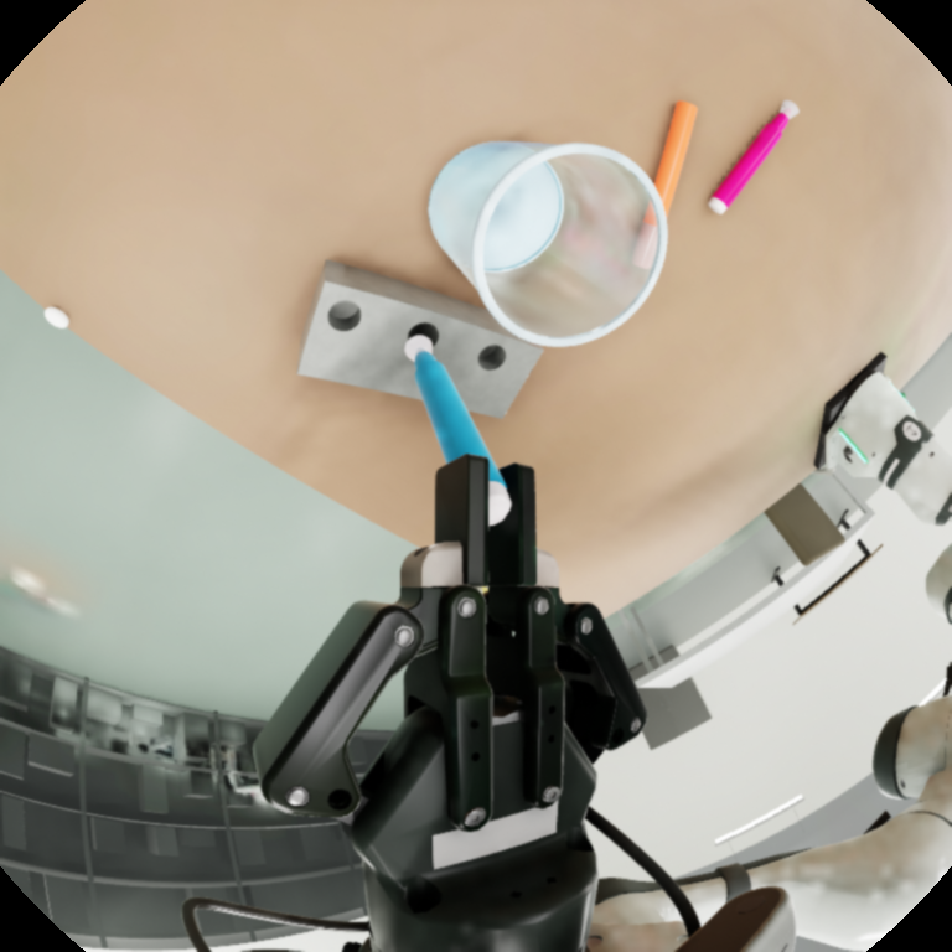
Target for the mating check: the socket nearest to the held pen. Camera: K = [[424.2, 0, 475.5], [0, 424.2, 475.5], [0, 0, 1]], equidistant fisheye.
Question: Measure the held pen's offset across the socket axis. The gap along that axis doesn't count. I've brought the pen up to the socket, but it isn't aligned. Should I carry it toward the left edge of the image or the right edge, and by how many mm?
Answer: The right edge, 5 mm
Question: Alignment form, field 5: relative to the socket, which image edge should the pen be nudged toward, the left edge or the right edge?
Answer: Right edge
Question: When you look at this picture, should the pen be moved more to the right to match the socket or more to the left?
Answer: right
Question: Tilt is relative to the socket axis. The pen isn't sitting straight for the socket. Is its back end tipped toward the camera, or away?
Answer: Toward
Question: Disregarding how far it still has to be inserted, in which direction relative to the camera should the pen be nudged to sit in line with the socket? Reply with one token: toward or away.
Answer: toward
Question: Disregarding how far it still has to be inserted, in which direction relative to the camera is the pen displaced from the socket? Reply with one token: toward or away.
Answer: away
